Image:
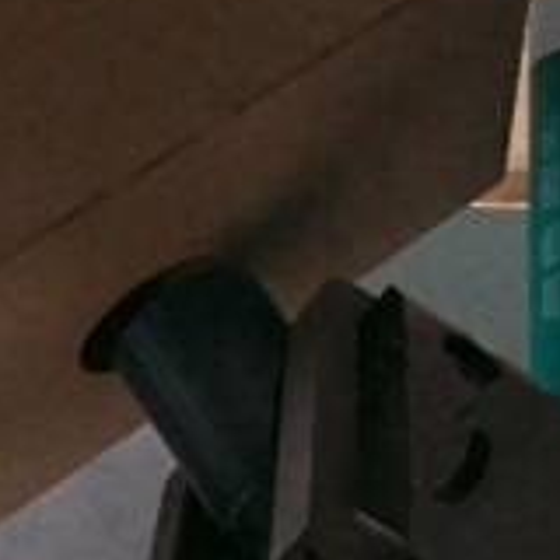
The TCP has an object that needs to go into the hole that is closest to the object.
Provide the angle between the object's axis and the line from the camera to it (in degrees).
64
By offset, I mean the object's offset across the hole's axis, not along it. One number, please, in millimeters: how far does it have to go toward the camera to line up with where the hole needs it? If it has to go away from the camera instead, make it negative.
+1.5 mm
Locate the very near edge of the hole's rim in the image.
(136, 286)
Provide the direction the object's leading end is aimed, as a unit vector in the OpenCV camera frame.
[-0.51, -0.61, 0.60]
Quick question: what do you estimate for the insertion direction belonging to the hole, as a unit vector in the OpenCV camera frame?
[-0.54, -0.66, 0.52]
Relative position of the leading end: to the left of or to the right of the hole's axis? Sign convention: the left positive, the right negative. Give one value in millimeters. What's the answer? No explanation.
-1.8
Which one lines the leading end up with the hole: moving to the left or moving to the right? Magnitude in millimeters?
1.8 mm left
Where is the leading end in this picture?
(184, 321)
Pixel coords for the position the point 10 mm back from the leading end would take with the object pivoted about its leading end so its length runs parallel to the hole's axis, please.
(243, 406)
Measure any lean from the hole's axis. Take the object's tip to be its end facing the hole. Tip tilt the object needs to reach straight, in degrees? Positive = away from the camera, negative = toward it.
-6°
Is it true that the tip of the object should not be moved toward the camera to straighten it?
No
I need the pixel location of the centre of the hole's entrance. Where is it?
(156, 314)
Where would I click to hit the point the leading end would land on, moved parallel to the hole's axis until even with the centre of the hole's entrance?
(175, 307)
